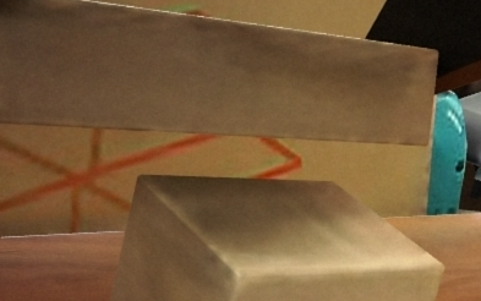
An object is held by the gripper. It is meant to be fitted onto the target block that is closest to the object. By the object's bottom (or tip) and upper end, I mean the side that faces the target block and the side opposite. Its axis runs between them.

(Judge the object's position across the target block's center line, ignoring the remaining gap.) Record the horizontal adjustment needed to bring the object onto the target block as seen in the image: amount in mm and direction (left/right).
15.9 mm right

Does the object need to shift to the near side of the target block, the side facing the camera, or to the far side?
near

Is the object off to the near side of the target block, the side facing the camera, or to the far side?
far

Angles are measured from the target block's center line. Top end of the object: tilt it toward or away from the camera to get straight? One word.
toward

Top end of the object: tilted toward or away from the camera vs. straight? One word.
away

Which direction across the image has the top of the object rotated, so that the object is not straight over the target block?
Left

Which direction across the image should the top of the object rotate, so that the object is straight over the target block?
Right

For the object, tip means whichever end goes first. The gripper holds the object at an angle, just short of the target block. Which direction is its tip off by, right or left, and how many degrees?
Right, 7 degrees
